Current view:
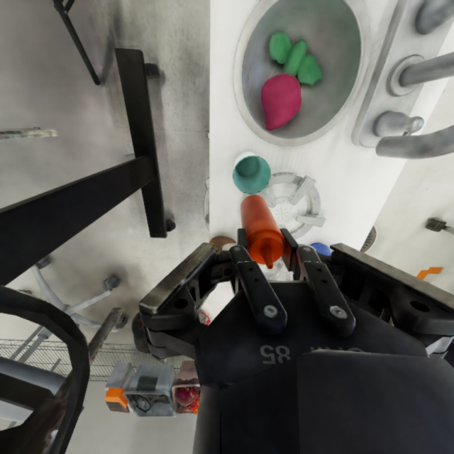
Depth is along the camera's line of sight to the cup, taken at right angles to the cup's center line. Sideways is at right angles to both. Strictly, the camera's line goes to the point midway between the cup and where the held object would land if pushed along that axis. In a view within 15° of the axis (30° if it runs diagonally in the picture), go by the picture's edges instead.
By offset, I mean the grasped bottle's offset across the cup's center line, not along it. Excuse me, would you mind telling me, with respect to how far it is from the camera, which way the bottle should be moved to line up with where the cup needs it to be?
Nearer the camera
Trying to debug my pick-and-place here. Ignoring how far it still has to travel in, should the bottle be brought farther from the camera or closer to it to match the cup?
Closer
